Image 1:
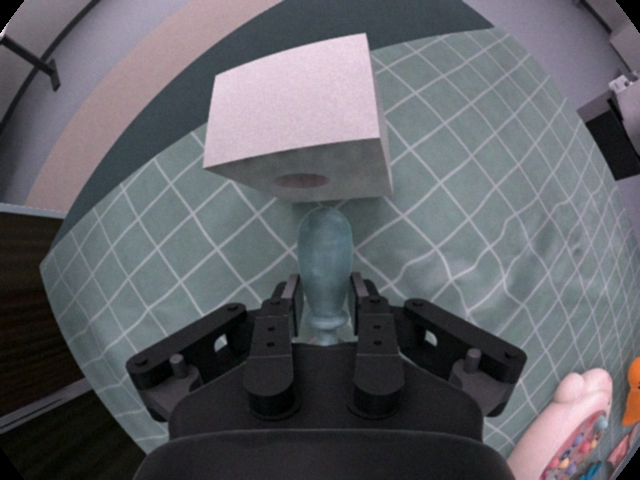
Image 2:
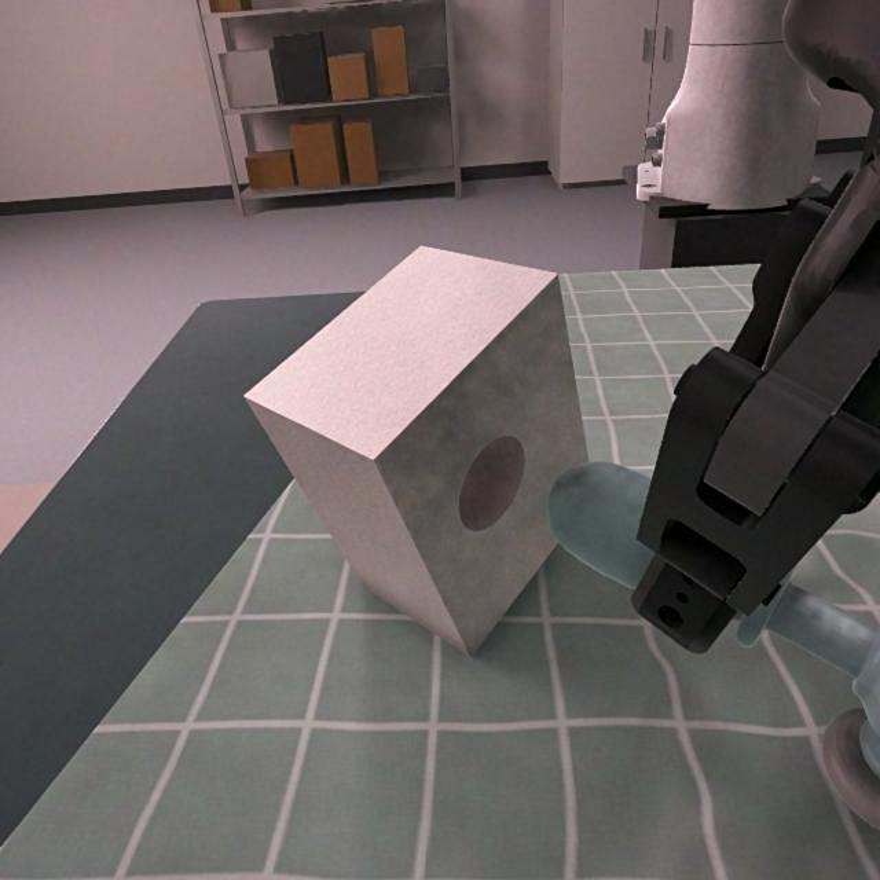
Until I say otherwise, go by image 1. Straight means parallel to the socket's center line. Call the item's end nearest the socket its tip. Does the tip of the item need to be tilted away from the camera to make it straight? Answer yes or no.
yes

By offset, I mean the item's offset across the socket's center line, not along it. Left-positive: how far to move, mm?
12 mm

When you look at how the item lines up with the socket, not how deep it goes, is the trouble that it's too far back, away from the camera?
Yes
